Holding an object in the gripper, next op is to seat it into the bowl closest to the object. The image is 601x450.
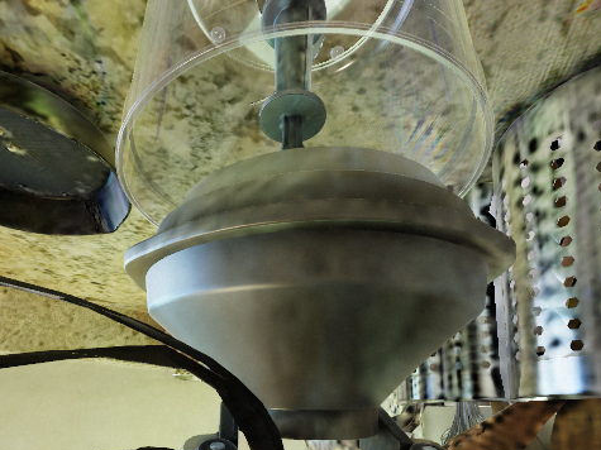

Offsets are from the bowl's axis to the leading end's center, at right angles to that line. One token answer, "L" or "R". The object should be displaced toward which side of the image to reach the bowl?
L
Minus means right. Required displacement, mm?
5.4 mm
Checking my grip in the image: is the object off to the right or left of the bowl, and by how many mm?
Right, 5.4 mm
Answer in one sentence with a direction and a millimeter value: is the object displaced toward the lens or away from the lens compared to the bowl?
It is displaced 5.9 mm away from the lens.
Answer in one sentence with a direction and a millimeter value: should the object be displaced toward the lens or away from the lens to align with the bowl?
It should be displaced 5.9 mm toward the lens.
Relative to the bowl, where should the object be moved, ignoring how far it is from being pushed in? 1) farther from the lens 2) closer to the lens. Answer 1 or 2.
2
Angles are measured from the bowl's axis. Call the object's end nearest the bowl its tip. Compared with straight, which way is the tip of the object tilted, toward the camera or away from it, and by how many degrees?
Toward the camera, 5°
